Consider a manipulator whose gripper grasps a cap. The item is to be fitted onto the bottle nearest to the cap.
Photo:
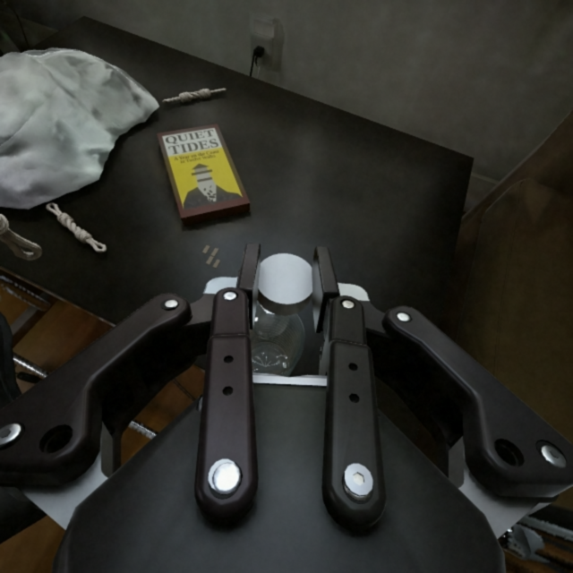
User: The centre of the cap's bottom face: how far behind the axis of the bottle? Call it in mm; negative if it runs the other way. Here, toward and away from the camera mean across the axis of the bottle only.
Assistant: -1
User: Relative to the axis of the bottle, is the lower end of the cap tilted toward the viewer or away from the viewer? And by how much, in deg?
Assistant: toward, 6.6°
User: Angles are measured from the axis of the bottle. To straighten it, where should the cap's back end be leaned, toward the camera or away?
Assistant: It should be leaned toward the camera.
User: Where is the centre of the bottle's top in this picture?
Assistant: (269, 315)
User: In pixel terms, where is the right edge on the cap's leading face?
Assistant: (311, 293)
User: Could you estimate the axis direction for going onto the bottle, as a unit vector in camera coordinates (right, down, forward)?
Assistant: [-0.08, 0.43, 0.90]
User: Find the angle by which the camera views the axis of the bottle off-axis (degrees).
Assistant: 20.1°
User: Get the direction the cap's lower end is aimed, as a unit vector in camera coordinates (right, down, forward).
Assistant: [-0.09, 0.53, 0.84]
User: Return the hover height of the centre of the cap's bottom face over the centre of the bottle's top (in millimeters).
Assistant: 41 mm
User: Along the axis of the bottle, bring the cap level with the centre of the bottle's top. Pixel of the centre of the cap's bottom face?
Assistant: (279, 316)
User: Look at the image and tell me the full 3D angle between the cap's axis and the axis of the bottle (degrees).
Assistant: 6.6°
